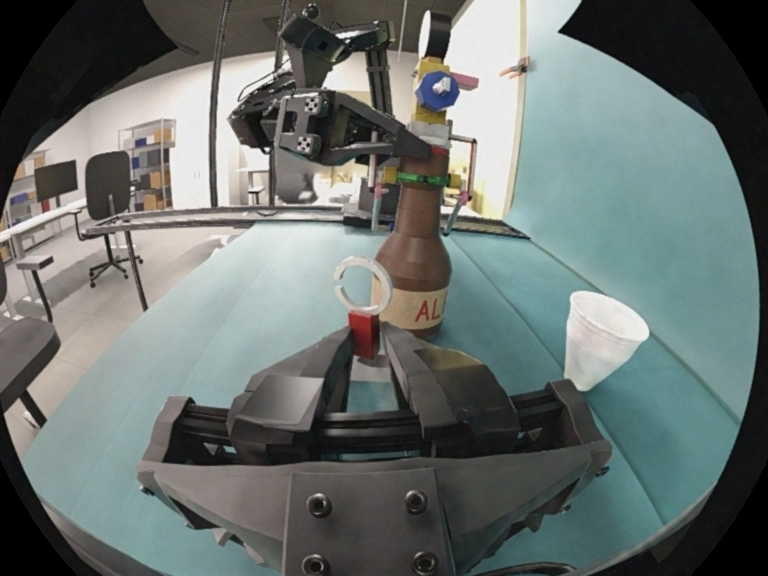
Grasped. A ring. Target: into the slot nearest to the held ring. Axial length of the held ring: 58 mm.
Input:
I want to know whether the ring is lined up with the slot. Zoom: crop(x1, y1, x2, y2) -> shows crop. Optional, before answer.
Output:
crop(280, 210, 480, 410)
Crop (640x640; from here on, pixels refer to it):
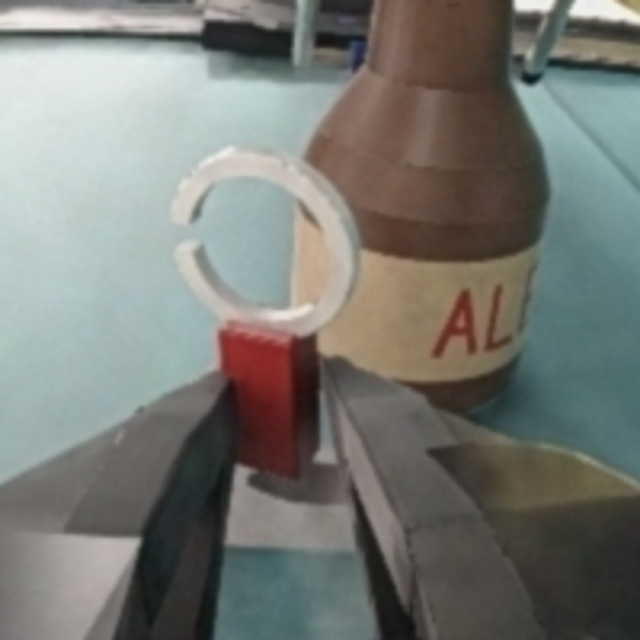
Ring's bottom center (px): [275, 457]
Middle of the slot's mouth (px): [325, 483]
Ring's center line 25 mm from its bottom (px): [267, 339]
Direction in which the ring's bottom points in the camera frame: [0.02, 0.90, 0.44]
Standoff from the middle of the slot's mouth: 0.8 cm
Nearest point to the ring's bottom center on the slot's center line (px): [328, 450]
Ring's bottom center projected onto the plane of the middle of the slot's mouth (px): [273, 490]

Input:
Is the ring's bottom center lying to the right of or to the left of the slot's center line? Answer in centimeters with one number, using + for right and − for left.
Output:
-1.0

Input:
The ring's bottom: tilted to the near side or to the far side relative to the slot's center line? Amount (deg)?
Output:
0.3° to the far side

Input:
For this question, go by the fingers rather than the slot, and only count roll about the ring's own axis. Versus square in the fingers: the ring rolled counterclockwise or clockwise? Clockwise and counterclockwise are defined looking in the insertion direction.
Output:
Clockwise

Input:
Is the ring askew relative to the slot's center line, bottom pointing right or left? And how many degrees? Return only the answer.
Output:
5.2° right

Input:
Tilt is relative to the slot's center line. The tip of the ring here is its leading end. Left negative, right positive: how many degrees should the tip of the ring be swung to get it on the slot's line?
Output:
-5.2°

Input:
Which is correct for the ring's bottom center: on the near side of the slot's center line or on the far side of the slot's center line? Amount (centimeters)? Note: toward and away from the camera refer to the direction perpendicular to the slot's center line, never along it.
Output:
0.3 cm to the near side

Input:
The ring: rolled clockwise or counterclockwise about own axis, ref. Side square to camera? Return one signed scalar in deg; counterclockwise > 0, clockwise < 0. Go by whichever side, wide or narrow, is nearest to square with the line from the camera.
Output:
-27.8
